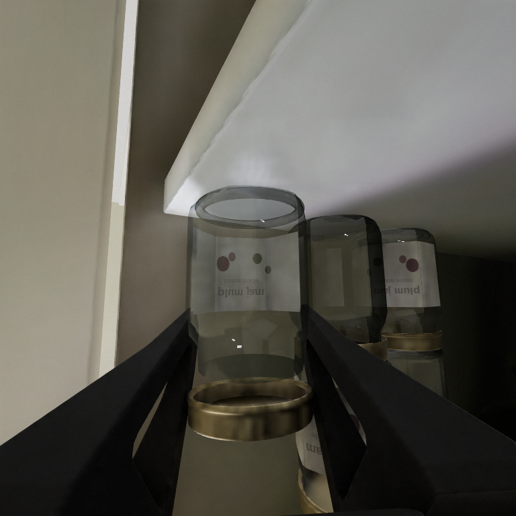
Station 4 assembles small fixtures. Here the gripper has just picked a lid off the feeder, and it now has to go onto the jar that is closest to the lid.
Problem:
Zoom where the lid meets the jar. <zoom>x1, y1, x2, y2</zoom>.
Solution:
<zoom>140, 260, 360, 480</zoom>
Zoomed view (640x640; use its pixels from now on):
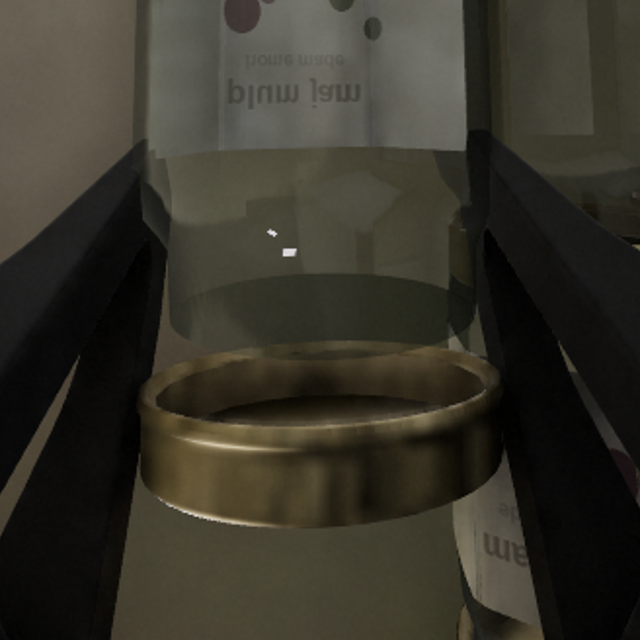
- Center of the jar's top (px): [323, 308]
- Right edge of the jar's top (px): [473, 306]
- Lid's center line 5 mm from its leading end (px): [322, 415]
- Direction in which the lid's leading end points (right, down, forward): [-0.03, -0.97, 0.26]
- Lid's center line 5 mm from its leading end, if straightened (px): [321, 413]
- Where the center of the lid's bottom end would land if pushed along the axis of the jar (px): [321, 309]

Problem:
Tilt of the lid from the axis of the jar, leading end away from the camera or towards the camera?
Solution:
Away

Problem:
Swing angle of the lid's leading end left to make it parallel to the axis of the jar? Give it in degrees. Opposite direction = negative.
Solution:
-1

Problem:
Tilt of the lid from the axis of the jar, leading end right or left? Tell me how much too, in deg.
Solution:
1° left

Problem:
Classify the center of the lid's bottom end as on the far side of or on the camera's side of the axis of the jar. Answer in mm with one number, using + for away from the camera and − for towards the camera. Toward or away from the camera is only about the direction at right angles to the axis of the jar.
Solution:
-0.5
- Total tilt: 7°
